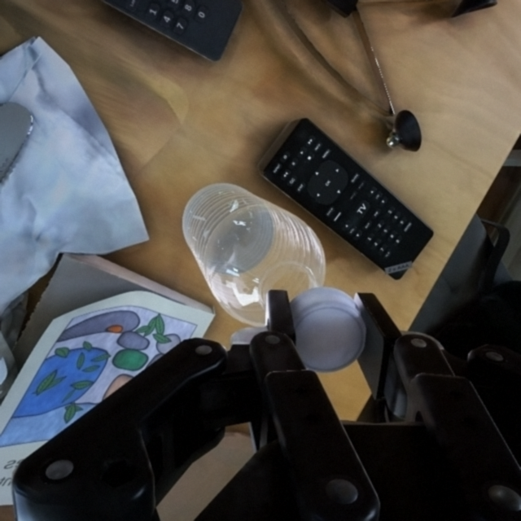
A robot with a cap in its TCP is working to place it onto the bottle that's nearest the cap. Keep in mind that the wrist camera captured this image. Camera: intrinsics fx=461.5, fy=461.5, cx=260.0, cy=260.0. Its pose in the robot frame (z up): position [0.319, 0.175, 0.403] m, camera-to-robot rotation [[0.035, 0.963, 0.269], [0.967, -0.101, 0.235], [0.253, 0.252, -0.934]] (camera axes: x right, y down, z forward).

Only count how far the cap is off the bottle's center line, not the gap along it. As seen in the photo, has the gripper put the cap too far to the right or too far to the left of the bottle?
It has put it too far to the left.
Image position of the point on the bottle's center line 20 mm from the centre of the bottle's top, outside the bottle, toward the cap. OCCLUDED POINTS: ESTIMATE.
(303, 306)
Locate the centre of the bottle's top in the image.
(288, 291)
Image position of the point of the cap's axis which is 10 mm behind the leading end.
(325, 336)
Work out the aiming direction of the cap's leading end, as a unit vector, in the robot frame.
[-0.06, 0.23, -0.97]
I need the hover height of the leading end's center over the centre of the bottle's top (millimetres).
44.2
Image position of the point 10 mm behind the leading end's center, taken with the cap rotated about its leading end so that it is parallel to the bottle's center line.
(332, 334)
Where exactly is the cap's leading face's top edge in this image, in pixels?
(323, 286)
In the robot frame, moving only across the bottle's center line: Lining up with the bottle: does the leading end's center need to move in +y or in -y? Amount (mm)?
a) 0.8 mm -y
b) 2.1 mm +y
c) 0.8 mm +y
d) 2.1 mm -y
b
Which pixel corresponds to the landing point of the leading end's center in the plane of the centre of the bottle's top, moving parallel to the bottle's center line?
(284, 285)
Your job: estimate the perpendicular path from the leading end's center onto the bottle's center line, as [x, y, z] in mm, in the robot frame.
[2.7, 2.1, 0.0]
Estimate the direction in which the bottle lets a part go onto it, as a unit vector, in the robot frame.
[0.00, 0.00, -1.00]
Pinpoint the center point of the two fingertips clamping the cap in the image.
(317, 314)
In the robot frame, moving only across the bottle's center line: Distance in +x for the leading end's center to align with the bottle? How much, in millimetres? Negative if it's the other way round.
+2.7
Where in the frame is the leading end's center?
(321, 323)
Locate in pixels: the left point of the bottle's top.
(258, 293)
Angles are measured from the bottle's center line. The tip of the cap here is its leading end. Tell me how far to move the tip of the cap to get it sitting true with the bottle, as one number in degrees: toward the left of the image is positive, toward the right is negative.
13°
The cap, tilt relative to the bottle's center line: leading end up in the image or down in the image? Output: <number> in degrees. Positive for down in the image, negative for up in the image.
-4
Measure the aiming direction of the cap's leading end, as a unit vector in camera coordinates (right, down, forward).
[-0.03, -0.32, 0.95]
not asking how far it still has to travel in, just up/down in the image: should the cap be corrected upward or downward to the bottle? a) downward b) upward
a
